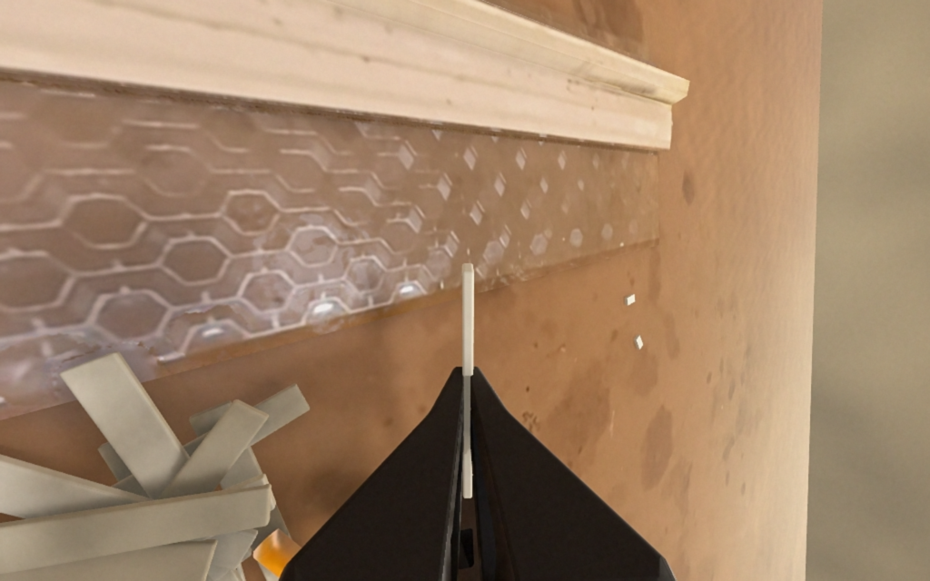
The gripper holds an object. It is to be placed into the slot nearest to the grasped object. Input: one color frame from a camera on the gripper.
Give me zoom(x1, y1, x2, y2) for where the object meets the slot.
zoom(360, 331, 610, 581)
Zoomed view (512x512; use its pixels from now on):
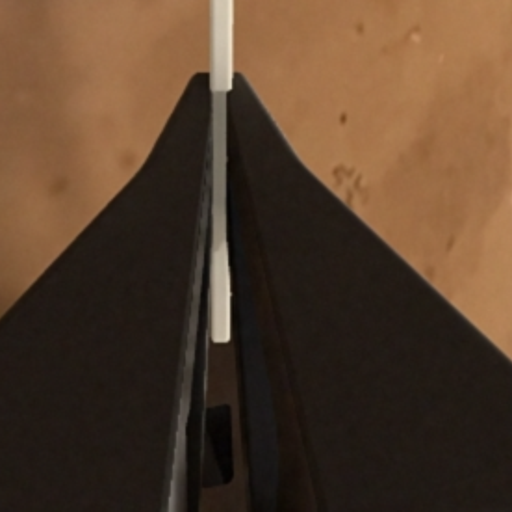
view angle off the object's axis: 40 degrees
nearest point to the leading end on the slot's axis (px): [190, 364]
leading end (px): [219, 315]
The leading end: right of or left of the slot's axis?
right
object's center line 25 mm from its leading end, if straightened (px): [185, 202]
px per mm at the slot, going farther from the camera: 5.4
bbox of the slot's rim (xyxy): [200, 402, 233, 489]
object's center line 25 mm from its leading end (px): [220, 207]
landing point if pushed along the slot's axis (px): [243, 390]
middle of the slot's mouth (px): [216, 443]
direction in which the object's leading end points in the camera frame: [0.00, 0.95, 0.31]
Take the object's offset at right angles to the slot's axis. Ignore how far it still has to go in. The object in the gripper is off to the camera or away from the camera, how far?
Away from the camera, 7 mm.
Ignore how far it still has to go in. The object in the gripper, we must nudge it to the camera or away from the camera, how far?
To the camera, 7 mm.
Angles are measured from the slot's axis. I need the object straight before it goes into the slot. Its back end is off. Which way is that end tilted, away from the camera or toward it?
Toward the camera.
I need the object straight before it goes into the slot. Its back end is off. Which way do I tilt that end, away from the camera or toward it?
Away from the camera.
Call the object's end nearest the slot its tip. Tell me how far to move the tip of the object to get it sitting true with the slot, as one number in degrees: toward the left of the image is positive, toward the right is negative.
-13°
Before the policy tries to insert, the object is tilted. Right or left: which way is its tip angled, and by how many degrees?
Left, 13 degrees
